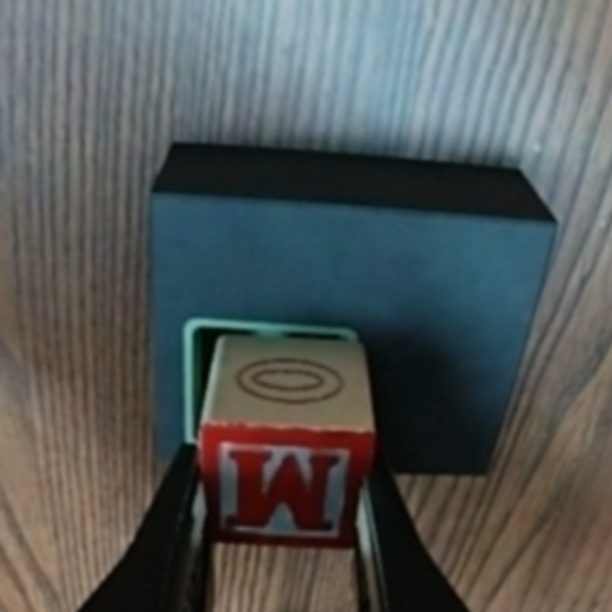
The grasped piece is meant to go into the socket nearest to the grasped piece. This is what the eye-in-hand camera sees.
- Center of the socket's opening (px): (267, 392)
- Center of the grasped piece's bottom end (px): (288, 396)
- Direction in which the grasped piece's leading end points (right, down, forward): [0.03, -0.44, 0.90]
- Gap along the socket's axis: 1.2 mm
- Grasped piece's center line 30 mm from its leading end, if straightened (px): (286, 498)
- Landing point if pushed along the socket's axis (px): (288, 392)
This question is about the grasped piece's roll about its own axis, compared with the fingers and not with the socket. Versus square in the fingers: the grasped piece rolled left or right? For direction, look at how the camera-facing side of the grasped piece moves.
Right
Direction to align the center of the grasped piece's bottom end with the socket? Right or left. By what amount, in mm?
Left, 4.6 mm
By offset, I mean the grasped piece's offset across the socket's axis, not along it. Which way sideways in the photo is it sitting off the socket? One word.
right
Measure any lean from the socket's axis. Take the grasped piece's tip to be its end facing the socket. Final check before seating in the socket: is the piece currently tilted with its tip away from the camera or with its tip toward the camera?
It is tilted with its tip 2.8° away from the camera.
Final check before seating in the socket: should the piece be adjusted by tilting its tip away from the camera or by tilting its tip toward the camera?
It should be adjusted by tilting its tip 2.8° toward the camera.
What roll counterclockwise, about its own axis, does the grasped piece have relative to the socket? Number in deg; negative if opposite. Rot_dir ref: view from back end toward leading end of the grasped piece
1.5
